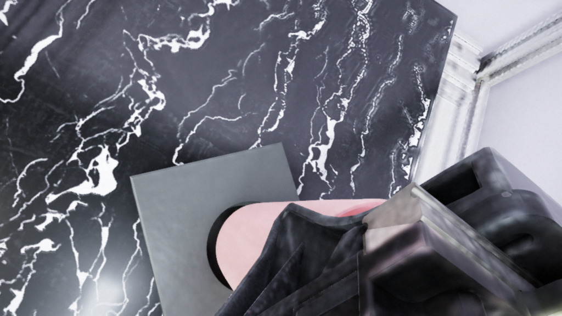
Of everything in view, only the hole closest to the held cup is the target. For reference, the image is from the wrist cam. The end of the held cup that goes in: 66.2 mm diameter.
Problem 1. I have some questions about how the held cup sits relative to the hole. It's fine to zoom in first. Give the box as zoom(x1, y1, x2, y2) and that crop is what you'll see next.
zoom(150, 140, 310, 300)
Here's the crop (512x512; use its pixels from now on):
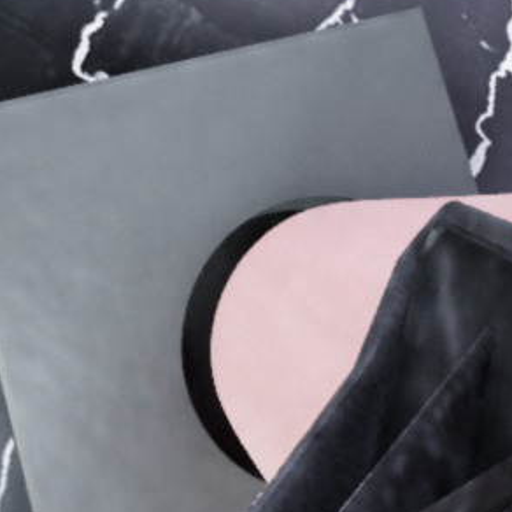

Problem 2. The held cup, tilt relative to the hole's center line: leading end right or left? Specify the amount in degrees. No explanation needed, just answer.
7° left

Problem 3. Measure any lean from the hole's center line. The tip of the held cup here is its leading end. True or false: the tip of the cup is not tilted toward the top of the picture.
False

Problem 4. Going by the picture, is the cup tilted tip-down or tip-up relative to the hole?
tip-up

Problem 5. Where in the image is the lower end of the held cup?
[340, 337]

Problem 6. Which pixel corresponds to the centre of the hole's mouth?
[328, 340]

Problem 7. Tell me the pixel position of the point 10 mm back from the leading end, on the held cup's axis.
[357, 346]

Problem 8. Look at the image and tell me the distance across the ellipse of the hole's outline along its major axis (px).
299

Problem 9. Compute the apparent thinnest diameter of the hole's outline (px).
282

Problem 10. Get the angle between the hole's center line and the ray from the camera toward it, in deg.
15

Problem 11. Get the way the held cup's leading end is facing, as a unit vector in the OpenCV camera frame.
[-0.43, 0.01, 0.90]

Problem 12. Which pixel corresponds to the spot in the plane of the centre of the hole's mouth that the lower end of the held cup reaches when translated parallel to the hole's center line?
[329, 338]

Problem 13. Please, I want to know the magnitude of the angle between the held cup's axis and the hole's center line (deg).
15
